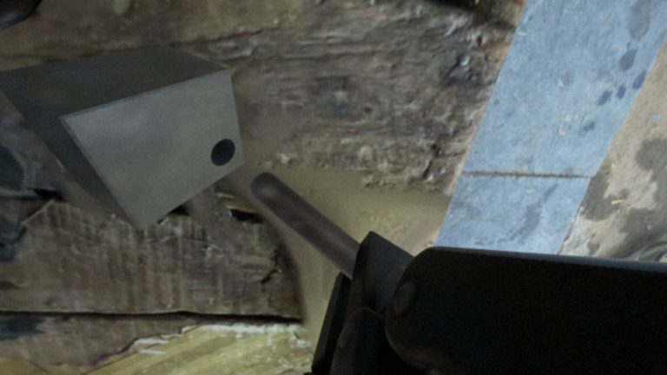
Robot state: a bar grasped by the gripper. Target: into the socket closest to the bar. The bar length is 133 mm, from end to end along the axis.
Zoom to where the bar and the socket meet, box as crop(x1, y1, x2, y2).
crop(140, 90, 350, 300)
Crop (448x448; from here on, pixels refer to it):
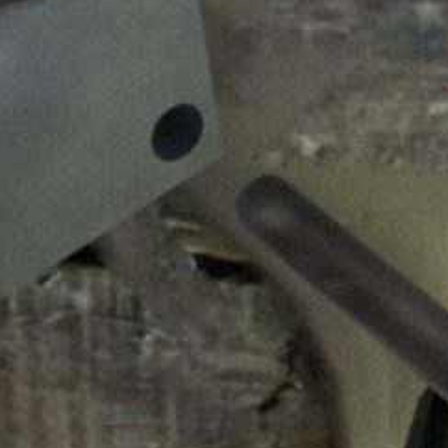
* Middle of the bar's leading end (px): x=248, y=191
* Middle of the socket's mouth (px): x=178, y=132
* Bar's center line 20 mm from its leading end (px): x=325, y=251
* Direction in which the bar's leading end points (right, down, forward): [-0.79, -0.57, 0.23]
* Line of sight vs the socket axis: 48 deg
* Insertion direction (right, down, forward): [-0.86, -0.42, 0.29]
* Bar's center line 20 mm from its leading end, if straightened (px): x=332, y=235
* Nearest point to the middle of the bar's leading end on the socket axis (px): x=273, y=182
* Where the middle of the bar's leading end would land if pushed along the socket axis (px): x=149, y=138
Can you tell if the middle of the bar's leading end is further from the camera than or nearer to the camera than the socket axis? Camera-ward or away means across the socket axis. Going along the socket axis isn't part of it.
Nearer
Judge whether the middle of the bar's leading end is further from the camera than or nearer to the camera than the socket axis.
Nearer
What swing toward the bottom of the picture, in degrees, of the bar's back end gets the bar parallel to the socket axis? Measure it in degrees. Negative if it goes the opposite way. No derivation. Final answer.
-10
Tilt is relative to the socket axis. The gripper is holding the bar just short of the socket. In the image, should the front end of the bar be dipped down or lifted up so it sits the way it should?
down
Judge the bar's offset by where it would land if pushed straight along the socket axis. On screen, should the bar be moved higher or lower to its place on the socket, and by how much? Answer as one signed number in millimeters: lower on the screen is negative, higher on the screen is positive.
+3.9 mm
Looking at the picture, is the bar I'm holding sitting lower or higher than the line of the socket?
lower
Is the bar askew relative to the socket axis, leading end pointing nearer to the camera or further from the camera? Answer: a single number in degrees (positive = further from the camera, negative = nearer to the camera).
-4
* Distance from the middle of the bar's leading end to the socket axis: 7.4 mm
